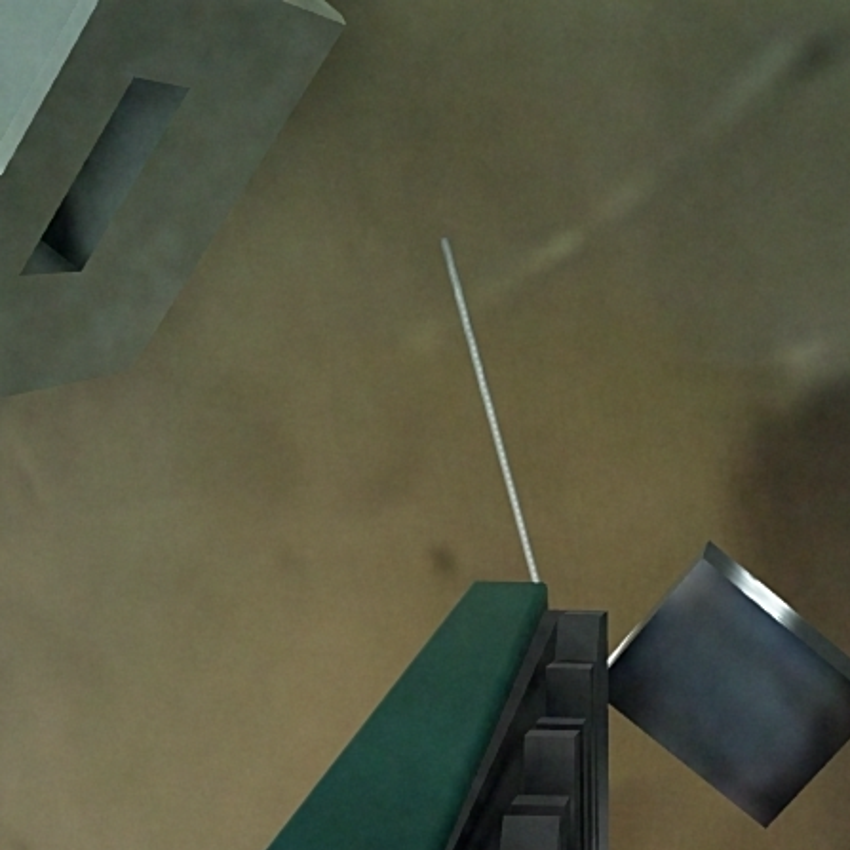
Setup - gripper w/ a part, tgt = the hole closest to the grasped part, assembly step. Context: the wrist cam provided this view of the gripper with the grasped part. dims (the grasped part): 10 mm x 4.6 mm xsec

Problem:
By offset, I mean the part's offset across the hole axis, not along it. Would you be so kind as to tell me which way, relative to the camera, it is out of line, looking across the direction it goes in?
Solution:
Away from the camera
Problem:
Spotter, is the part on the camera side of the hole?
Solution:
No
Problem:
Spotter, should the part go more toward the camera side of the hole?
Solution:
Yes
